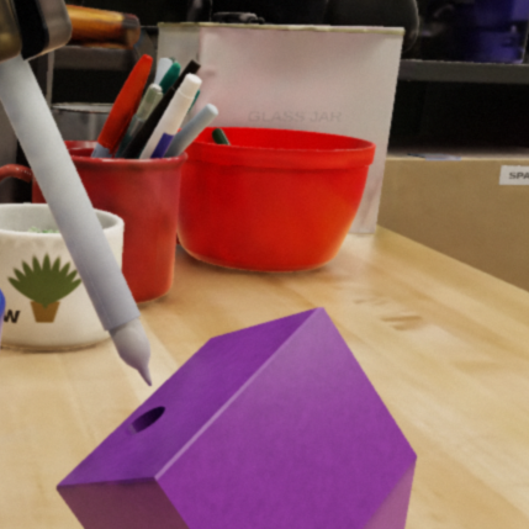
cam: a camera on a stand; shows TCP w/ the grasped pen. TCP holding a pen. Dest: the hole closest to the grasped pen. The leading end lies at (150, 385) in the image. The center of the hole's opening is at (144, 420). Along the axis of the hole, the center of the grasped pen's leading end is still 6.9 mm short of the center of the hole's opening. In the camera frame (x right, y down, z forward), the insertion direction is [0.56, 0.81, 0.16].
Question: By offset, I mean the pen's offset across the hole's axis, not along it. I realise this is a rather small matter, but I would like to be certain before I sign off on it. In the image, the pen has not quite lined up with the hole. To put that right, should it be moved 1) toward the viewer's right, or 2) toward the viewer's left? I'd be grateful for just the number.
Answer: 2
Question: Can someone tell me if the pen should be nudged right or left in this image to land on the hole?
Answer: It should be nudged left.
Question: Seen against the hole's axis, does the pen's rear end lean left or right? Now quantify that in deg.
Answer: 10° right
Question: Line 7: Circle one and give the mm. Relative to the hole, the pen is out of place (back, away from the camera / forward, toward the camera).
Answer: Forward, toward the camera, 4.9 mm
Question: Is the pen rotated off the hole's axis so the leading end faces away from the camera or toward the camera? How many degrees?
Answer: 6° toward
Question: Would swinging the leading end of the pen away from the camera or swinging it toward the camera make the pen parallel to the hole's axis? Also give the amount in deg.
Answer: 6° away
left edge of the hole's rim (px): (125, 434)
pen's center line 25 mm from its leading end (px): (100, 273)
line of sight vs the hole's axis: 74°
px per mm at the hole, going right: 4.8
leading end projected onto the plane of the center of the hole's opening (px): (168, 412)
